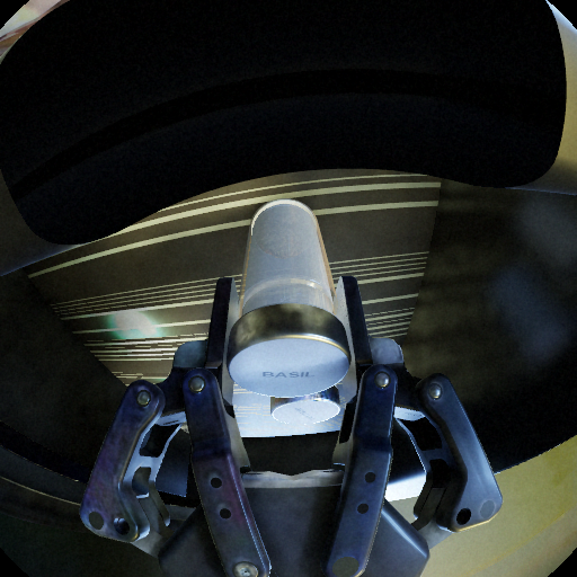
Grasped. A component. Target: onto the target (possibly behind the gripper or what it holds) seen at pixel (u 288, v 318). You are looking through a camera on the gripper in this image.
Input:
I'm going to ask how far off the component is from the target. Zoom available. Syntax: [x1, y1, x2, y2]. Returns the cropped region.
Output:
[200, 240, 380, 420]
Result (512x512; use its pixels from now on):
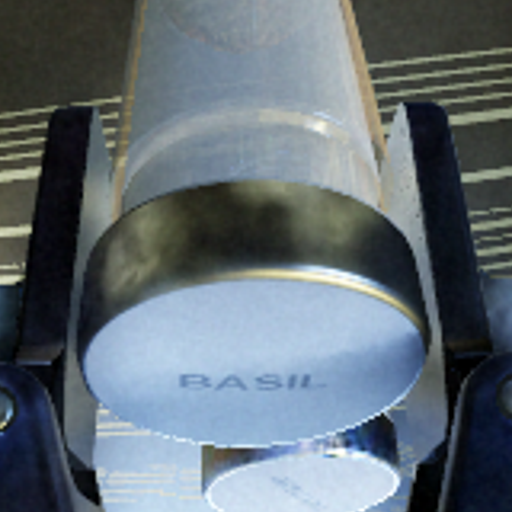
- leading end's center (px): [250, 289]
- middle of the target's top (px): [252, 221]
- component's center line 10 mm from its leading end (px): [253, 353]
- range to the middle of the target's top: 11.3 cm
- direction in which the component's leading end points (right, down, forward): [-0.04, -0.68, 0.73]
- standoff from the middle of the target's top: 14 mm
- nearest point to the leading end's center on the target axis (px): [256, 298]
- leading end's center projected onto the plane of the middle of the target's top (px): [247, 212]
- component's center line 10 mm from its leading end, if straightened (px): [253, 353]
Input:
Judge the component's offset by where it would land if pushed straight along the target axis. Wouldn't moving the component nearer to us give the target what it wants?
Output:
No
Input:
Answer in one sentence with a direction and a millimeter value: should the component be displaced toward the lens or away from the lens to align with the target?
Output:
It should be displaced 2 mm away from the lens.
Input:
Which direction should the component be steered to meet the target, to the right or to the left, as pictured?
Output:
It should be steered to the right.
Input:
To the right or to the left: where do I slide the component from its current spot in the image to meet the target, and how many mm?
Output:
To the right, 1 mm
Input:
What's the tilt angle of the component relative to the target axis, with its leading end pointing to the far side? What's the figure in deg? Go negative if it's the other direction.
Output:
0
